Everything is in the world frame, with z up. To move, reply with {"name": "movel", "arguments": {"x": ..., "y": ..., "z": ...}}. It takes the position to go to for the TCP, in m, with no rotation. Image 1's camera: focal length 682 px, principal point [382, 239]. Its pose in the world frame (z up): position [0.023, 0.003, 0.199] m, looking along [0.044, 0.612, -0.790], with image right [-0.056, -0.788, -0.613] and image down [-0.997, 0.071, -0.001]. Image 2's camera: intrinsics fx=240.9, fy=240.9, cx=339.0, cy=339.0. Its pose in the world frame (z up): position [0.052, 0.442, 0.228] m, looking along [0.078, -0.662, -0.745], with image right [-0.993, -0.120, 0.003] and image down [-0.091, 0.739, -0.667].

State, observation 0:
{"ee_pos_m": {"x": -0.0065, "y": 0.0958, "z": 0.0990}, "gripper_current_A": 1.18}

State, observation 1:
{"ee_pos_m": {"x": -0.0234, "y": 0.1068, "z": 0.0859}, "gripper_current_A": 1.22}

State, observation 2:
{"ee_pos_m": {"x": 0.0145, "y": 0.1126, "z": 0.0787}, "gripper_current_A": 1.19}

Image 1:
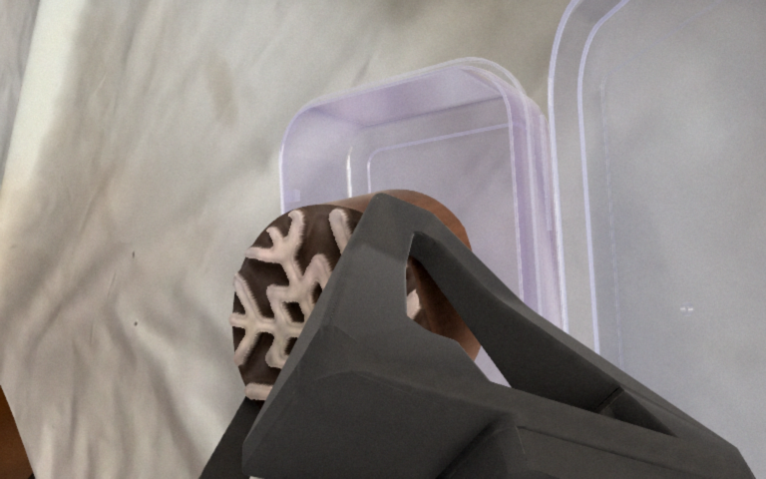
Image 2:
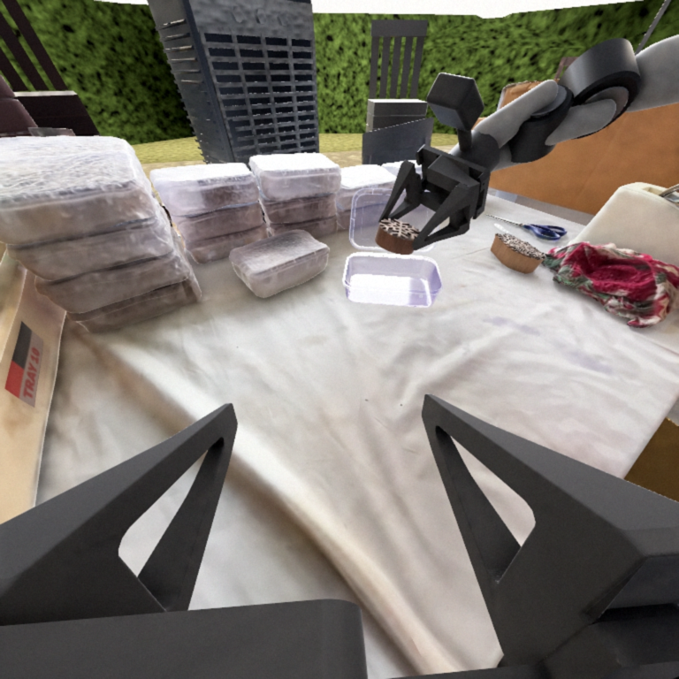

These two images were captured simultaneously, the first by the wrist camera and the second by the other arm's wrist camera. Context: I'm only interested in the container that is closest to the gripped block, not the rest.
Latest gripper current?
1.19 A

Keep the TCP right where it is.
{"name": "movel", "arguments": {"x": 0.0145, "y": 0.1126, "z": 0.0787}}
